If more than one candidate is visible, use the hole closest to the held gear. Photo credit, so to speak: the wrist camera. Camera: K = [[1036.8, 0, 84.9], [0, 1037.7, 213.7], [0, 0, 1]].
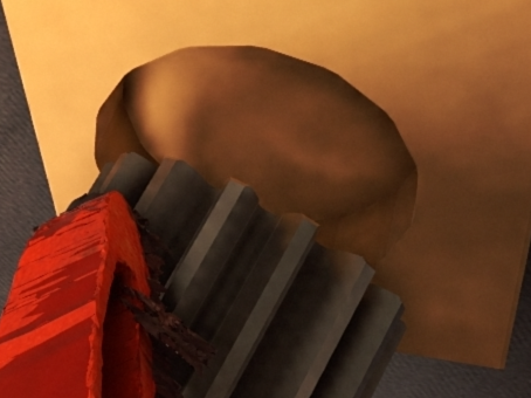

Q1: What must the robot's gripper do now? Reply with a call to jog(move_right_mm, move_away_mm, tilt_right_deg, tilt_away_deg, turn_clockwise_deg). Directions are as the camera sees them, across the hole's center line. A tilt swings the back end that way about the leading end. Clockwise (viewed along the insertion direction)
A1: jog(-3.0, -0.3, 11, -24, 0)
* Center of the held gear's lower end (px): (250, 246)
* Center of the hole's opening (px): (248, 177)
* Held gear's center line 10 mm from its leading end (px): (213, 313)
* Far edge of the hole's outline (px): (218, 274)
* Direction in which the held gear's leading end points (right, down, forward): [0.51, -0.83, 0.23]
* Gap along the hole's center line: 0.0113 m
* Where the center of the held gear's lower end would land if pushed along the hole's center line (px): (269, 185)
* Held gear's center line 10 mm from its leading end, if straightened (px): (232, 306)
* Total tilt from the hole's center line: 26°
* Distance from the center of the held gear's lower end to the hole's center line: 0.0030 m
